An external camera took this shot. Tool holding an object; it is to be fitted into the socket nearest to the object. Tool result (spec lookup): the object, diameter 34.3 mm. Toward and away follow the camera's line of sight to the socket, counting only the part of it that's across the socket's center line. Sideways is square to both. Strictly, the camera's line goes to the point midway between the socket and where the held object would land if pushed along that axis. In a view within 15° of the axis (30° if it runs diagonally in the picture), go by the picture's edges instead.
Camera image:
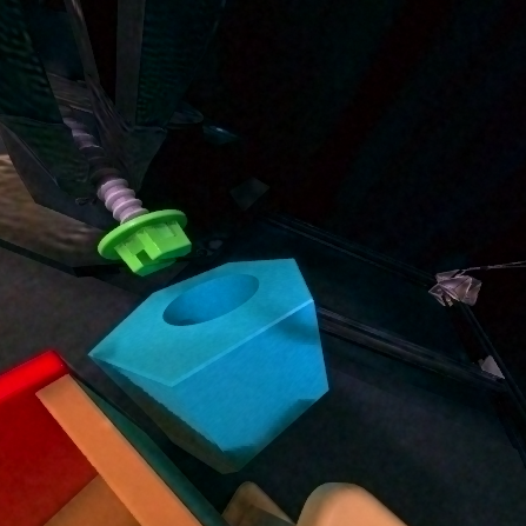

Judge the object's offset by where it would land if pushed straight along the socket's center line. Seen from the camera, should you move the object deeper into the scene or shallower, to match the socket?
Shallower

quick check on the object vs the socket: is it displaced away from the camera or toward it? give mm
away from the camera, 21.4 mm

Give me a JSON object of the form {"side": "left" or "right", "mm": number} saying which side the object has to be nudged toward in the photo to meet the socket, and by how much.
{"side": "right", "mm": 9.9}

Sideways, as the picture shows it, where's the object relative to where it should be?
Too far left

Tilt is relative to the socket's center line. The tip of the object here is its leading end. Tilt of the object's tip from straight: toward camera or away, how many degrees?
Toward, 20°

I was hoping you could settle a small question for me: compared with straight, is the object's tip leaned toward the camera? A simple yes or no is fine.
Yes

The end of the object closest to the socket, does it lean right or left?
It leans right.
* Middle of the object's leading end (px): [166, 260]
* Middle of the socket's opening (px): [213, 295]
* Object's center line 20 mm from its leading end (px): [133, 217]
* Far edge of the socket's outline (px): [204, 282]
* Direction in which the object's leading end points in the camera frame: [0.51, 0.83, 0.24]
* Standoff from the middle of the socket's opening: 13.9 mm
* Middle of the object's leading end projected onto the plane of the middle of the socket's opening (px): [181, 289]
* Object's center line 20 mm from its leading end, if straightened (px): [139, 210]
